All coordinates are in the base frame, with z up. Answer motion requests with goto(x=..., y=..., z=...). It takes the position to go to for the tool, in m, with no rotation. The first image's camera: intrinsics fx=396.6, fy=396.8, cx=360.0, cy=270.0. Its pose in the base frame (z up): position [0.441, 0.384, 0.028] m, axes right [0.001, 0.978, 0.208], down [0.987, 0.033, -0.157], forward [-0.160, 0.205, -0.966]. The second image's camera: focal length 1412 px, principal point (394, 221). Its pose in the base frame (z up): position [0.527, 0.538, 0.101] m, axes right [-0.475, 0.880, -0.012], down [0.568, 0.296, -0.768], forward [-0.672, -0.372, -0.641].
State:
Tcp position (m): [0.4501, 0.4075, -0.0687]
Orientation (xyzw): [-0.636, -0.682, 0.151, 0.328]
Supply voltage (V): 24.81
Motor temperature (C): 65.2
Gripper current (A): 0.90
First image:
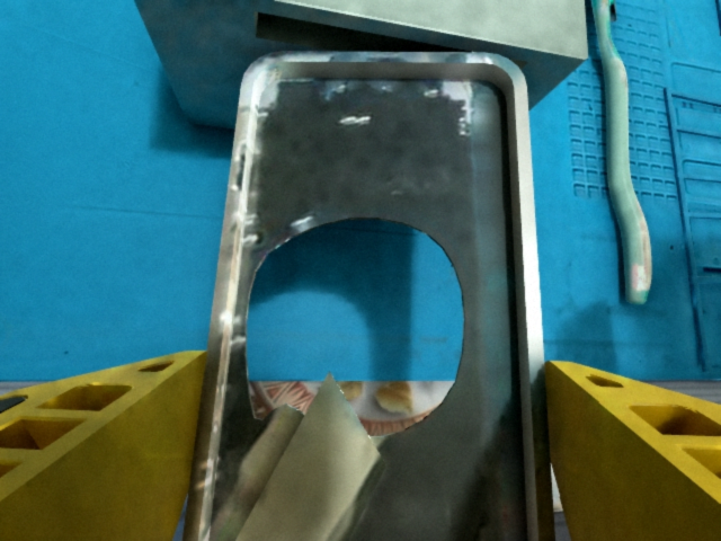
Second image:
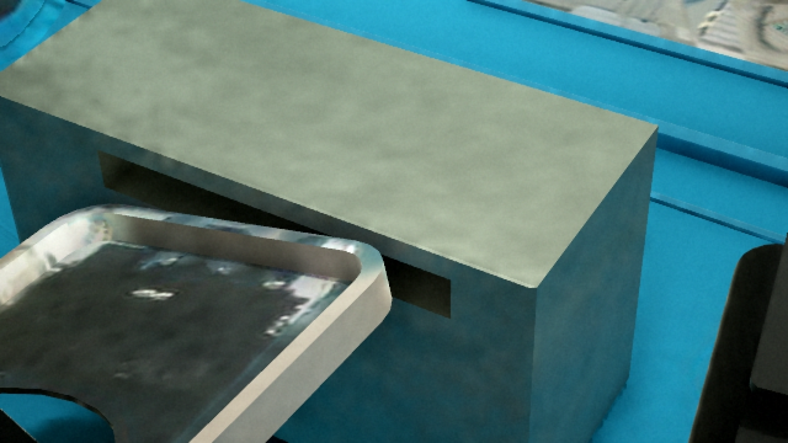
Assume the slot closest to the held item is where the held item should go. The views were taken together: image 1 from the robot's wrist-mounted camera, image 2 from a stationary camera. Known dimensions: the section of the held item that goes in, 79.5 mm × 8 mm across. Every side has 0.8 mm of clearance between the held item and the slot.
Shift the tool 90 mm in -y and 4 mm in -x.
goto(x=0.4461, y=0.3175, z=-0.0687)
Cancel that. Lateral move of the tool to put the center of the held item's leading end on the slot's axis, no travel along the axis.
goto(x=0.4502, y=0.4112, z=-0.0679)
